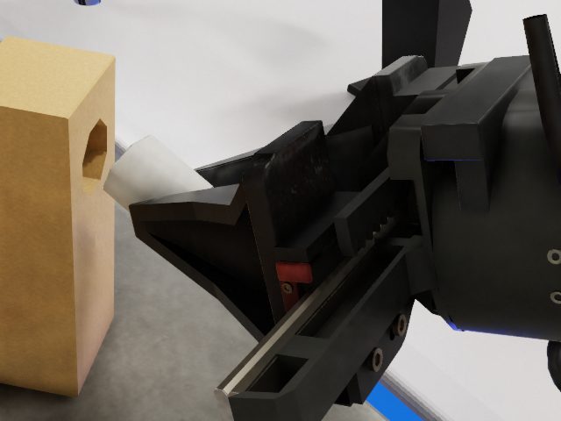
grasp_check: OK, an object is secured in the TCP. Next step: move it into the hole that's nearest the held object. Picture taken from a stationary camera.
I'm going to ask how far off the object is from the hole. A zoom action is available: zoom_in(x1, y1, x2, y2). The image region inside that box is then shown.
zoom_in(70, 70, 230, 230)
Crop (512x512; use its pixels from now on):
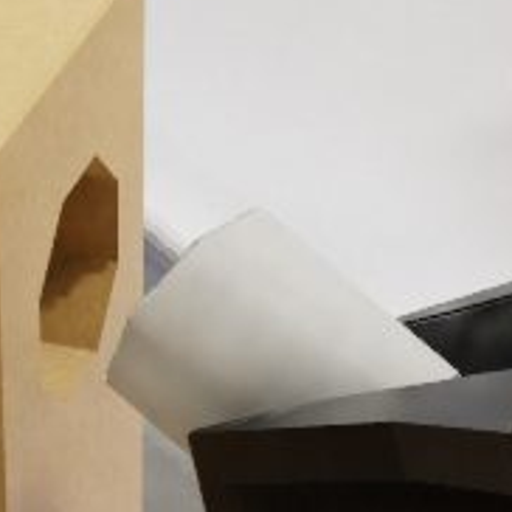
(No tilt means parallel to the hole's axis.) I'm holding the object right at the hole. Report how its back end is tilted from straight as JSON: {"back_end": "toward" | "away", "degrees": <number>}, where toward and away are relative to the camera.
{"back_end": "toward", "degrees": 9}
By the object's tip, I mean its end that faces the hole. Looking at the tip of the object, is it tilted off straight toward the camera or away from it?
Away
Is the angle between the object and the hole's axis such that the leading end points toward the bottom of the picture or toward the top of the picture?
Up
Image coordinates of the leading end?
(191, 301)
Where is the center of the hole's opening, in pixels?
(80, 280)
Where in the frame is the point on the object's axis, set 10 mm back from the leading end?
(267, 366)
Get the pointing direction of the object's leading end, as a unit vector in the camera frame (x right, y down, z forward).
[-0.76, -0.63, 0.15]
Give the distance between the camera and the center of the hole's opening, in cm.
24.0 cm
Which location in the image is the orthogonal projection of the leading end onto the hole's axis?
(192, 301)
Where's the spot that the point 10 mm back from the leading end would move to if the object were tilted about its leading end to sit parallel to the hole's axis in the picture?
(292, 320)
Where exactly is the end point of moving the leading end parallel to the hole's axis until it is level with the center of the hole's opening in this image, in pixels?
(79, 280)
